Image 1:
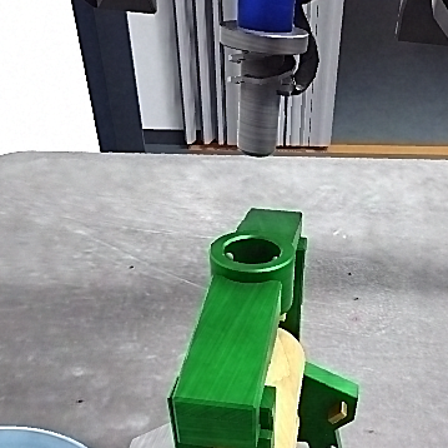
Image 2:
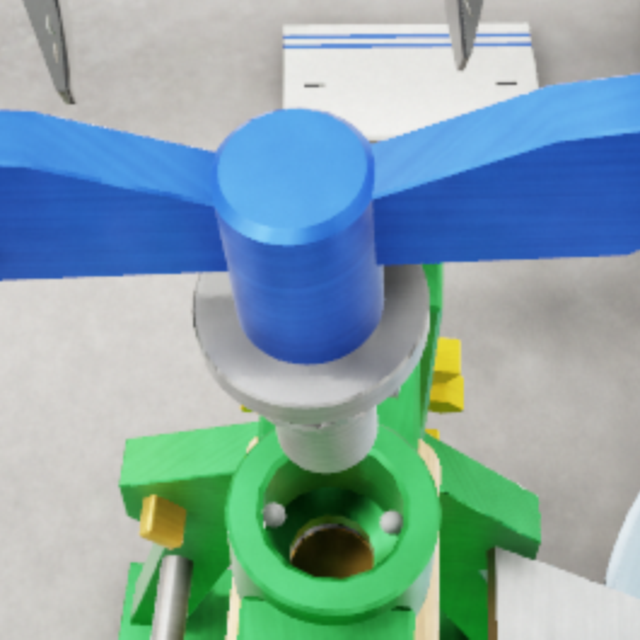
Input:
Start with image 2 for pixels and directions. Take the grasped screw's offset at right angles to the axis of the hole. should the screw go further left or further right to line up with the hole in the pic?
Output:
further right
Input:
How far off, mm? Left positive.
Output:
0.9 mm
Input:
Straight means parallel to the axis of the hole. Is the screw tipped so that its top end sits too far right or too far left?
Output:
left
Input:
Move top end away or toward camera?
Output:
away
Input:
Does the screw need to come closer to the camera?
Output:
No.
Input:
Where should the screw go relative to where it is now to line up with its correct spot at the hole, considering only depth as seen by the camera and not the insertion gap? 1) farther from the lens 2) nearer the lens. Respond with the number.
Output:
1
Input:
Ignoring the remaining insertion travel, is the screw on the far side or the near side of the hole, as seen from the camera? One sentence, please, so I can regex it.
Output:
It is on the near side.
